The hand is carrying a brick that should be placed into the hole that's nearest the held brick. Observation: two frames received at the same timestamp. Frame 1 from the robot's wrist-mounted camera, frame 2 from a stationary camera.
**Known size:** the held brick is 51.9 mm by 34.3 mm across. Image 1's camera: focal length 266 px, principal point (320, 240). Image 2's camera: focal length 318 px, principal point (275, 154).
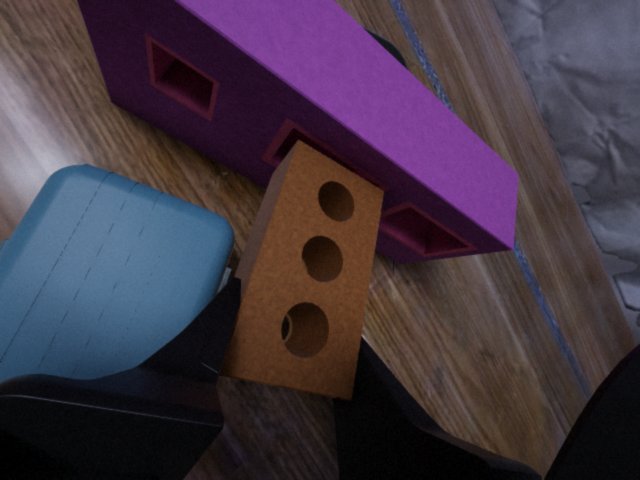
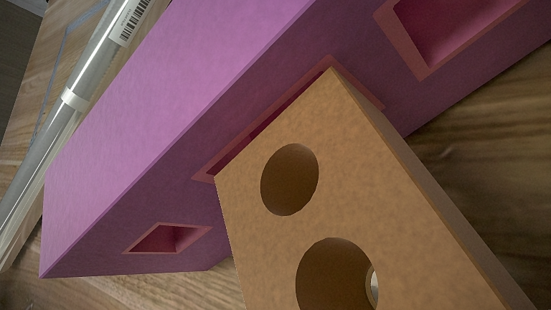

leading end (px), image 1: (327, 182)
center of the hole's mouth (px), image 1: (322, 172)
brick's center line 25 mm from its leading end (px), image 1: (316, 221)
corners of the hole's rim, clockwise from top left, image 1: (293, 127), (379, 186), (343, 205), (269, 160)
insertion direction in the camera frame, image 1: [0.31, -0.89, 0.34]
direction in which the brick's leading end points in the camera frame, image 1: [0.22, -0.89, 0.40]
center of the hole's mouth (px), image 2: (290, 142)
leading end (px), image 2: (299, 145)
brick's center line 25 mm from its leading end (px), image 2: (329, 206)
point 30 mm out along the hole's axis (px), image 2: (324, 217)
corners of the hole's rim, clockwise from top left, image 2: (204, 173), (321, 69), (372, 112), (269, 188)
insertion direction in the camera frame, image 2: [-0.33, -0.79, 0.52]
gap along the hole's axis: 4.6 mm
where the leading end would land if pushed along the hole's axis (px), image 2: (294, 134)
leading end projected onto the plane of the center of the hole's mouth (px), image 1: (329, 175)
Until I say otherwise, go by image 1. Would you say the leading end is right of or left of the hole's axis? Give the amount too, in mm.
4.0 mm right
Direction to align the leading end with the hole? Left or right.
left
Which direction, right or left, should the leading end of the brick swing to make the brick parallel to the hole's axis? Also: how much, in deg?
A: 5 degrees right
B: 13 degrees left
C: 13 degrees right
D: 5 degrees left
A
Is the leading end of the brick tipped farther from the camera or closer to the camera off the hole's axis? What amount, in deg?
4 degrees farther
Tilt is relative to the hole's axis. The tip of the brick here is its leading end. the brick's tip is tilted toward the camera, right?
no
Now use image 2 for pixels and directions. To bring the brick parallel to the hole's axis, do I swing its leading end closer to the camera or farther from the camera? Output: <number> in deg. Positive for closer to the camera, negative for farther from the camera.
+6
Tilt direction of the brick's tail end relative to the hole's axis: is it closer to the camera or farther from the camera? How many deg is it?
6 degrees closer
